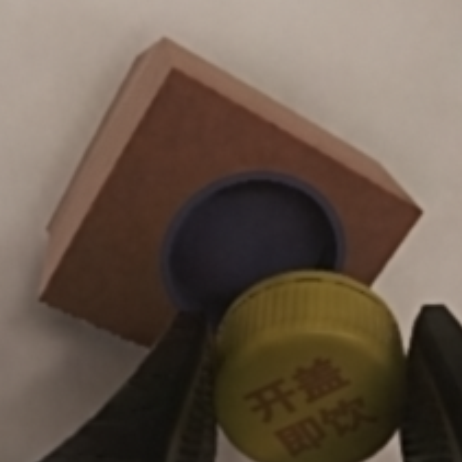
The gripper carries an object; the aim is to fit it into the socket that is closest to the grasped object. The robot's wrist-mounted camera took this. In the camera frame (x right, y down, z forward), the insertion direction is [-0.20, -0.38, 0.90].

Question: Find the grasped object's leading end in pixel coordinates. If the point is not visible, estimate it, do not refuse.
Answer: (309, 350)
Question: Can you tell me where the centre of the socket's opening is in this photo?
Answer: (254, 259)
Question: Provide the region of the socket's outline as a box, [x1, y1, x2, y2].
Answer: [169, 179, 336, 332]
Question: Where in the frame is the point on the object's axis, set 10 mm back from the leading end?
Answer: (309, 386)
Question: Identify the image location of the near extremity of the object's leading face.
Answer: (280, 273)
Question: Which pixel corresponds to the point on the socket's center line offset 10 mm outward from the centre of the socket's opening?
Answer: (263, 285)
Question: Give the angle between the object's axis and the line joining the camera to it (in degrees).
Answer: 35
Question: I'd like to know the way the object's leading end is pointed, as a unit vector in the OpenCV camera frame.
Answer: [0.02, -0.41, 0.91]
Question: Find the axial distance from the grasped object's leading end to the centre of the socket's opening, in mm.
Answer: 22
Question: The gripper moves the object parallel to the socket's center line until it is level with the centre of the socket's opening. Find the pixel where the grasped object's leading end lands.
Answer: (283, 287)
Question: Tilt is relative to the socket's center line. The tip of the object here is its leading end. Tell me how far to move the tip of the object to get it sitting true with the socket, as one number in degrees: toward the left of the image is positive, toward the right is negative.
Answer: 12°
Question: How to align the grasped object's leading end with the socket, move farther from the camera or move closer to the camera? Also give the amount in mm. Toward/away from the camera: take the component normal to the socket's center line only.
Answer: 8 mm closer
